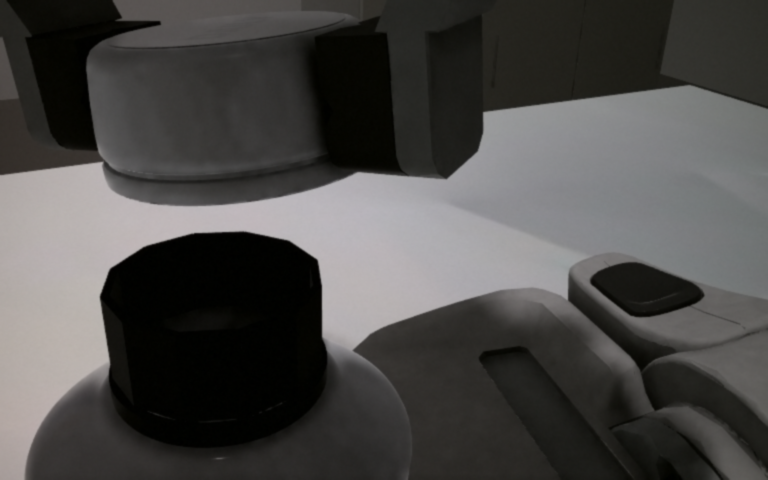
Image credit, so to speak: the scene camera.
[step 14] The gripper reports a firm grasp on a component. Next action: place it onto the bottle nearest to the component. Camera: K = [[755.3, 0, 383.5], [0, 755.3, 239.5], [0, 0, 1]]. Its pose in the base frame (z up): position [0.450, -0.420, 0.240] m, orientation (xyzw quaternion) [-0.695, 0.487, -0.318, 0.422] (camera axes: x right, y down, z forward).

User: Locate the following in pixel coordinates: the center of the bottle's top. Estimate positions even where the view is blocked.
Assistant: (214, 277)

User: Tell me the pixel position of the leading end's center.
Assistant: (248, 159)

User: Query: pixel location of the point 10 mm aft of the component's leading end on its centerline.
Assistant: (238, 91)

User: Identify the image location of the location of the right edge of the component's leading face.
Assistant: (382, 141)

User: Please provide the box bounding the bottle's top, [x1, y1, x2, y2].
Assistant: [101, 231, 321, 336]

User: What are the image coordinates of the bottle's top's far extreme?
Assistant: (213, 231)

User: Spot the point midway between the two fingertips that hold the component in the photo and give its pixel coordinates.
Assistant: (246, 159)

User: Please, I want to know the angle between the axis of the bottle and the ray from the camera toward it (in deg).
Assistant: 61

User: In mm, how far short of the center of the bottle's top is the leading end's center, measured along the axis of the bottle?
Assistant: 20.3 mm

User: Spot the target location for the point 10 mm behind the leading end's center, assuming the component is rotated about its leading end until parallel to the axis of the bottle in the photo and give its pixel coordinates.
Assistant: (245, 92)

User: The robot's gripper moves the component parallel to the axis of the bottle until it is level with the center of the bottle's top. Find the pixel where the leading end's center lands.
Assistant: (255, 279)

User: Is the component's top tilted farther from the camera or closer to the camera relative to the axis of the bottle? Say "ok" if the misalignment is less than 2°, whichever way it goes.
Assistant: farther

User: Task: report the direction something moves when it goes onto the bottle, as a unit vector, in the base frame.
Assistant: [0.00, 0.00, -1.00]

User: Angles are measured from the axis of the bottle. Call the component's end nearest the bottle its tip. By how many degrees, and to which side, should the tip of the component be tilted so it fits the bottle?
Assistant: 6° to the left

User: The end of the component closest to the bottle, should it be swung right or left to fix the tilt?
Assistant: It should be swung left.

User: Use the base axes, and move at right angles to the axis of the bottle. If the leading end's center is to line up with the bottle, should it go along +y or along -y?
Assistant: +y

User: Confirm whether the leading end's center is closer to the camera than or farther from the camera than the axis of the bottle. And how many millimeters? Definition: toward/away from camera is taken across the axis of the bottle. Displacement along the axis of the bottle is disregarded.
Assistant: 1.8 mm closer

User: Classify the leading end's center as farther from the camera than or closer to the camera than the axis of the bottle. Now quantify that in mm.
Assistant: 1.8 mm closer

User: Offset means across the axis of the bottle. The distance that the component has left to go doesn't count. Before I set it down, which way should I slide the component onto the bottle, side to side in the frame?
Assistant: Left

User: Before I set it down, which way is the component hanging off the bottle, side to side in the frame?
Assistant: Right

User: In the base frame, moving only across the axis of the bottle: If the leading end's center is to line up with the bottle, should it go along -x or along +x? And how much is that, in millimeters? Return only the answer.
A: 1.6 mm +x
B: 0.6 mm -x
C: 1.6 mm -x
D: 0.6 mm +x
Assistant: C

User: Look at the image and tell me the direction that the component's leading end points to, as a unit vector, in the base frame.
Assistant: [-0.02, -0.13, -0.99]
